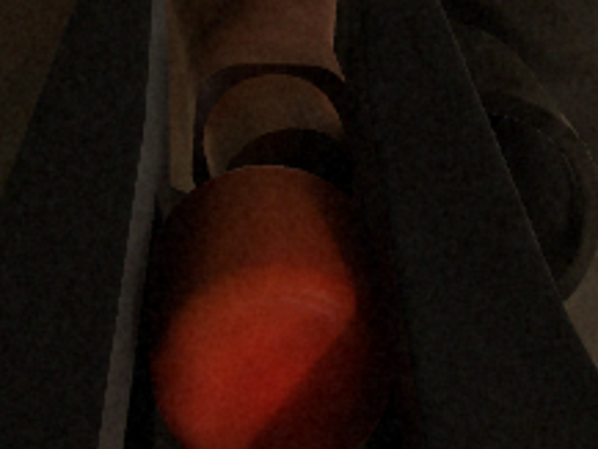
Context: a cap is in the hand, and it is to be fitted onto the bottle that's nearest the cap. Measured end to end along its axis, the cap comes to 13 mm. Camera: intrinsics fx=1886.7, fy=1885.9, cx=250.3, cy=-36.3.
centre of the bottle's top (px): (291, 196)
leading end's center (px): (264, 262)
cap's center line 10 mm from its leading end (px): (270, 351)
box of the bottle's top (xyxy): [217, 127, 364, 263]
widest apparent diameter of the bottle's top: 148 px
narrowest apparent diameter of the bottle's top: 134 px
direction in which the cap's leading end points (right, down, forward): [-0.02, -0.30, 0.95]
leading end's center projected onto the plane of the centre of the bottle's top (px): (238, 167)

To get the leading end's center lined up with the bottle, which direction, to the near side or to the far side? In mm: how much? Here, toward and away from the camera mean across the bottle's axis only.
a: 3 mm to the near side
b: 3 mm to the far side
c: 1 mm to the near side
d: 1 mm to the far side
b

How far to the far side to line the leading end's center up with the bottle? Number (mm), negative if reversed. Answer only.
3

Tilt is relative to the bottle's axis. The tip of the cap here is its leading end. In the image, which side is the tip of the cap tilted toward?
Right

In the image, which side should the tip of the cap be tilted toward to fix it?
Left

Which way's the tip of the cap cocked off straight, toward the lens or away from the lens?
Away

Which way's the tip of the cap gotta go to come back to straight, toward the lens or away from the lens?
Toward

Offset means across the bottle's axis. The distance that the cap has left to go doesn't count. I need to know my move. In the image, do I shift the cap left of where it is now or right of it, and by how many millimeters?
Right of it, 3 mm

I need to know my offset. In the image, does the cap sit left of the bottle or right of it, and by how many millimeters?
Left of it, 3 mm
